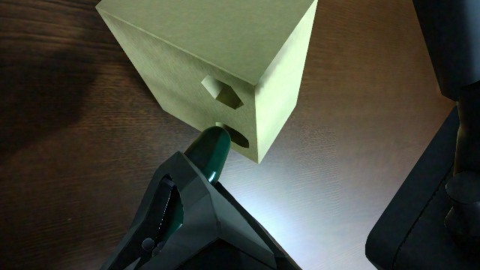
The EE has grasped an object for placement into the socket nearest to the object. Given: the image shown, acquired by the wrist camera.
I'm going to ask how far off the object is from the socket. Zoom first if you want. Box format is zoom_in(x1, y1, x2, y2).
zoom_in(100, 30, 300, 230)
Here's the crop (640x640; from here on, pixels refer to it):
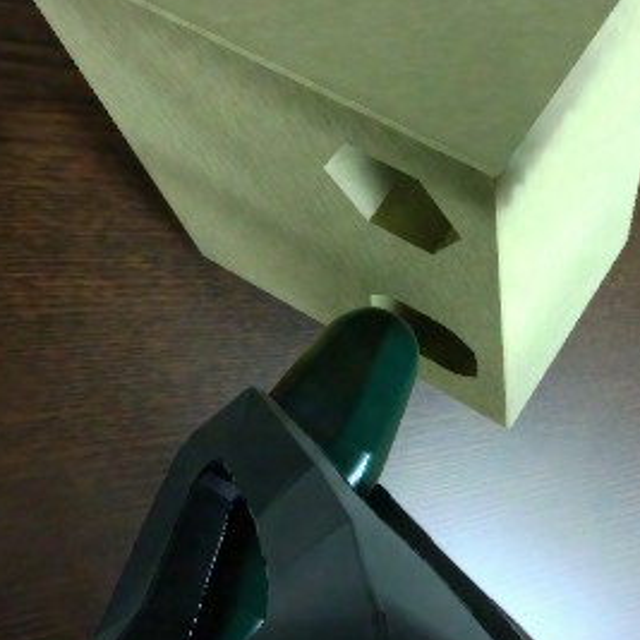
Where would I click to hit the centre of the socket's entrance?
(424, 337)
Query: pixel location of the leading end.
(391, 317)
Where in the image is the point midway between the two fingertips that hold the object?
(290, 466)
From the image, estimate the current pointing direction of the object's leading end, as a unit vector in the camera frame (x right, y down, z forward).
[0.44, -0.82, 0.37]
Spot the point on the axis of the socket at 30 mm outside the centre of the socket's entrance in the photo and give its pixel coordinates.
(320, 489)
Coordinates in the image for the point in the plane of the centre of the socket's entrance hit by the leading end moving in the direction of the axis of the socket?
(401, 303)
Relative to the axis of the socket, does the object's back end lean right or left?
right
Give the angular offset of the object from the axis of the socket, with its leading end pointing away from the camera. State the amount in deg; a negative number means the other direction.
5
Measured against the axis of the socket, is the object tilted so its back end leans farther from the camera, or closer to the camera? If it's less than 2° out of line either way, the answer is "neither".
closer
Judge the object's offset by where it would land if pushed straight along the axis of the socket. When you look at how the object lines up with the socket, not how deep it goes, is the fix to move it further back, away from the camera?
Yes
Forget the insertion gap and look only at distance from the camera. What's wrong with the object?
Too close to the camera.
